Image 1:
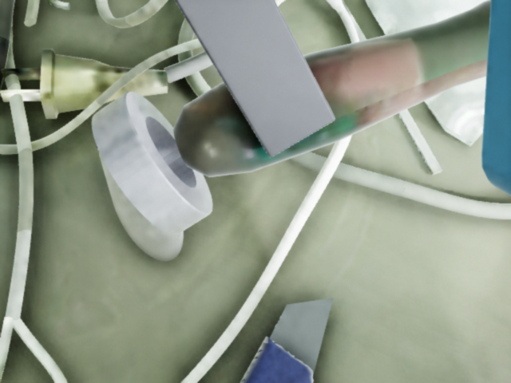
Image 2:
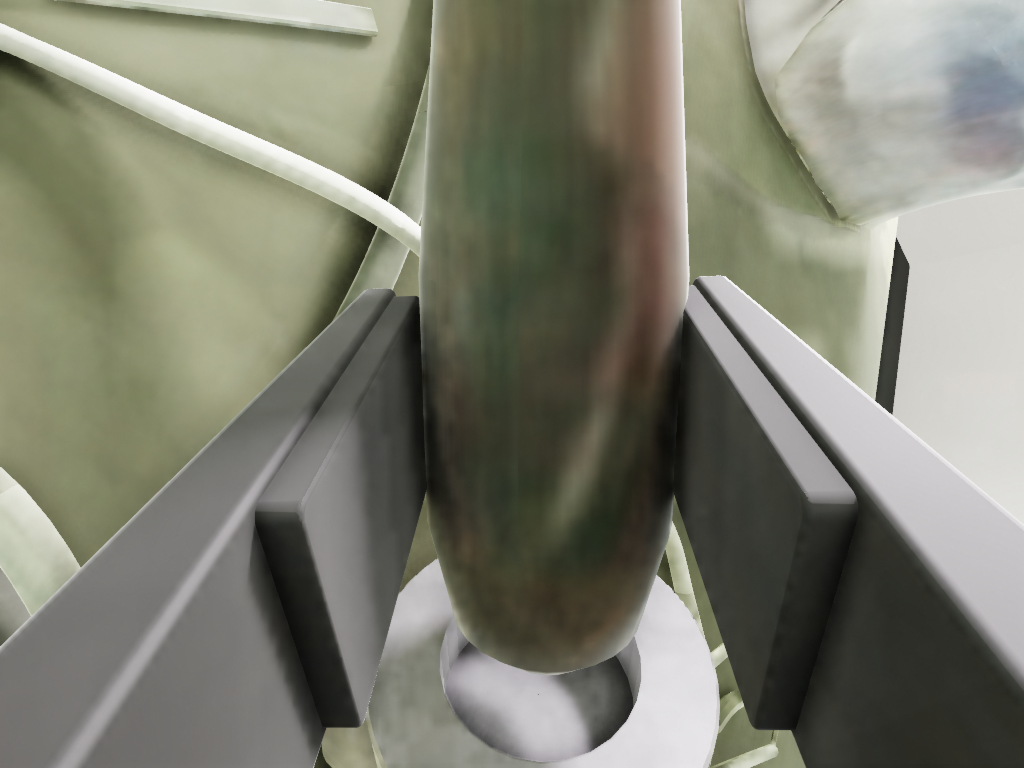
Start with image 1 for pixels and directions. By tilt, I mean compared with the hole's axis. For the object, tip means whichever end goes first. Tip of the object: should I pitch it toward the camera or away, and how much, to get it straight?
Away, 4°
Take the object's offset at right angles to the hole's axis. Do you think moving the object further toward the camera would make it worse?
Yes
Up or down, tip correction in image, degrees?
Down 14°
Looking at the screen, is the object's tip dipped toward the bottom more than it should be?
No
